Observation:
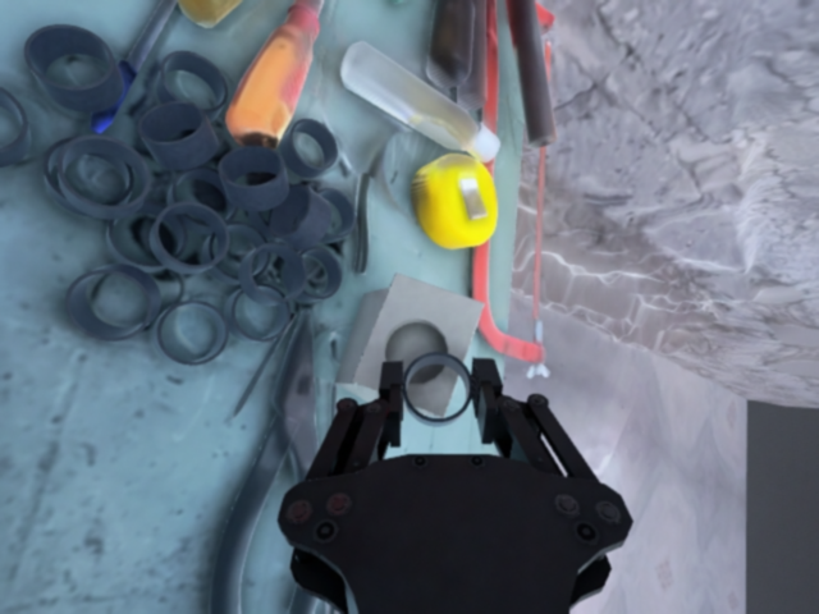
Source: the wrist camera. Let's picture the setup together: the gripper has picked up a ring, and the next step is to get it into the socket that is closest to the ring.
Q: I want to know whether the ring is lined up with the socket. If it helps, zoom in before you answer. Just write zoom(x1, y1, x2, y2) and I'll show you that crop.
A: zoom(330, 260, 620, 550)
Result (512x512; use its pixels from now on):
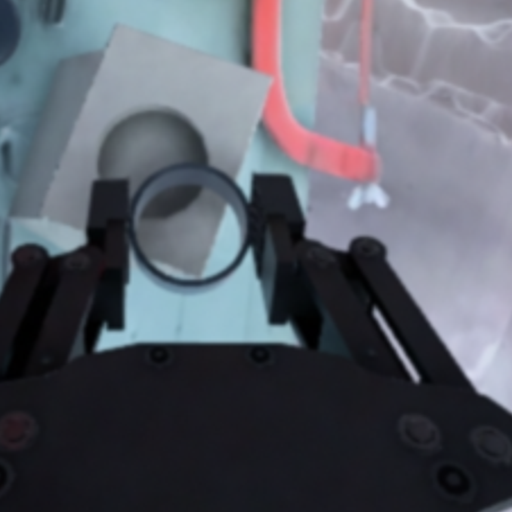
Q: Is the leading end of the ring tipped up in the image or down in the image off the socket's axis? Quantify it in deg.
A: down, 9°
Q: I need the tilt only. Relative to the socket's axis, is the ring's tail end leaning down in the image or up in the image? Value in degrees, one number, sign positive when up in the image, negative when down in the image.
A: 9
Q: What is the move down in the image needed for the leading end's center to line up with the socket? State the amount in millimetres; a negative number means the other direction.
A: -20.5
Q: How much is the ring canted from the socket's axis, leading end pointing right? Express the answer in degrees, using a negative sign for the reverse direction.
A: -3
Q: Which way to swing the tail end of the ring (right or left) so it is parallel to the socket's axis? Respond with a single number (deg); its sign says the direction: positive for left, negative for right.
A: 3
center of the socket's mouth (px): [150, 160]
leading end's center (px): [187, 234]
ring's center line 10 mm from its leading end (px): [189, 226]
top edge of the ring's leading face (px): [186, 178]
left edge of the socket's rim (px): [93, 161]
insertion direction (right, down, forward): [0.07, 0.24, 0.97]
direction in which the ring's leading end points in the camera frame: [0.02, 0.39, 0.92]
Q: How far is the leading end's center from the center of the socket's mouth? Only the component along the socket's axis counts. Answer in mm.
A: Can't tell exactly from nearly end-on: probably 0 to 18 mm. A side view would settle it.
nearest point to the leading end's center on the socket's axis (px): [148, 154]
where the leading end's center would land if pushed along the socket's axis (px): [188, 236]
